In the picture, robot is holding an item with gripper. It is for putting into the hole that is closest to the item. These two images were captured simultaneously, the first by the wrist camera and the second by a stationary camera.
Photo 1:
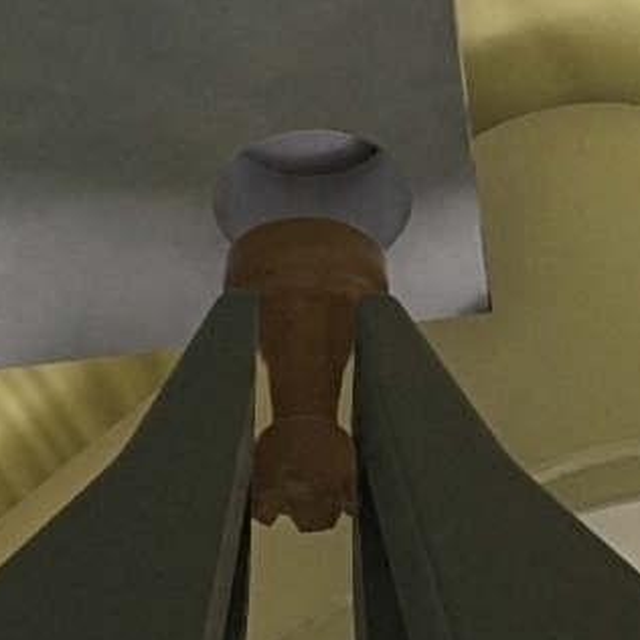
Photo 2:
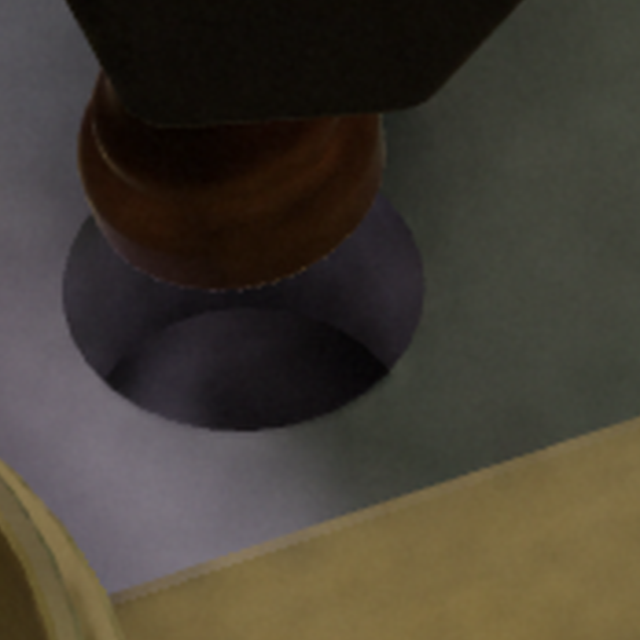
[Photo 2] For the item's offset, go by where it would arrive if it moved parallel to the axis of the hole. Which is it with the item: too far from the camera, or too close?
Too far from the camera, 0.8 mm.
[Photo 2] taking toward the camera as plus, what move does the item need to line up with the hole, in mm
+0.8 mm
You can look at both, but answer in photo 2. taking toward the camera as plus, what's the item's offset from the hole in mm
-0.8 mm
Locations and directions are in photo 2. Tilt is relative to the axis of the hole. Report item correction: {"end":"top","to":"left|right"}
{"end":"top","to":"right"}
